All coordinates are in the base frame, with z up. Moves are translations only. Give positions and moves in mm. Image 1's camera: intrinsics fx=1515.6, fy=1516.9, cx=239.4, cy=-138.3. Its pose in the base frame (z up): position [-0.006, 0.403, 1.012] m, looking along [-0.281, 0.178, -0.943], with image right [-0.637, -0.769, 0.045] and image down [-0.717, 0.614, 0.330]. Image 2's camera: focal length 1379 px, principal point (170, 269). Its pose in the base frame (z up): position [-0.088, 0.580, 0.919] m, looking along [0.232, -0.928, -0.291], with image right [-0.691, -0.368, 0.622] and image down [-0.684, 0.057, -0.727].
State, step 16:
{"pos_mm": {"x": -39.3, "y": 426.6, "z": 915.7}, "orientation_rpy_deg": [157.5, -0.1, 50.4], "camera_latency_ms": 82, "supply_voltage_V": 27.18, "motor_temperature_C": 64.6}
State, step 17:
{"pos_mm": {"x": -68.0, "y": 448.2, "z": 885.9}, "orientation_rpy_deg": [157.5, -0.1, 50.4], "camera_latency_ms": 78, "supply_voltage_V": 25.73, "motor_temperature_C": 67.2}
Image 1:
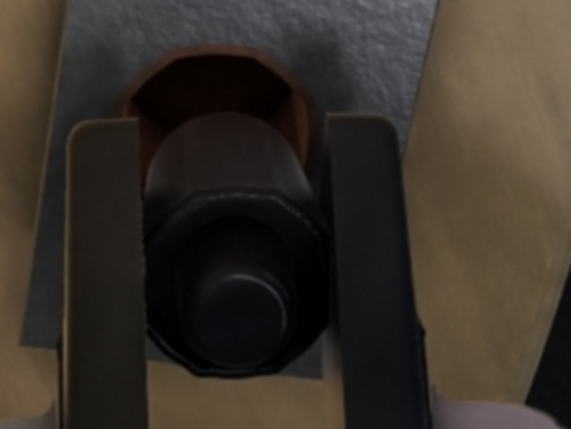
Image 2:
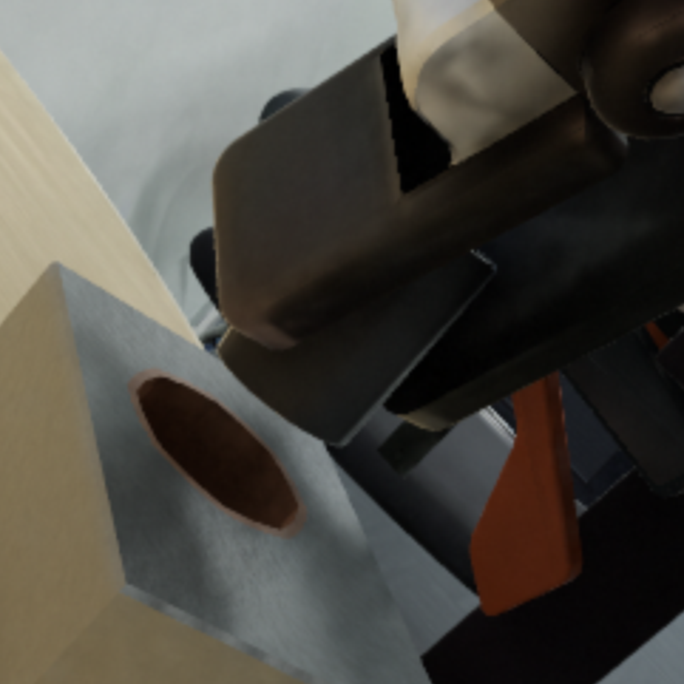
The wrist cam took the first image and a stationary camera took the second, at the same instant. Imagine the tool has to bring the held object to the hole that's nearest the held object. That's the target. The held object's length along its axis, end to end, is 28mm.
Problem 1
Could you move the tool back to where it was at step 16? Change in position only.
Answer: {"x": 28.7, "y": -21.6, "z": 29.8}
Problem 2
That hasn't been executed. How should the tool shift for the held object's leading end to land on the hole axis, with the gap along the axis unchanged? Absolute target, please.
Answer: {"x": -67.2, "y": 448.5, "z": 885.9}
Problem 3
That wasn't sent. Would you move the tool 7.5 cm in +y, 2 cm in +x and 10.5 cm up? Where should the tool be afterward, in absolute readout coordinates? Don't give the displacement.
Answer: {"x": -48.0, "y": 523.2, "z": 990.9}
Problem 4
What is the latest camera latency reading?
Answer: 78 ms
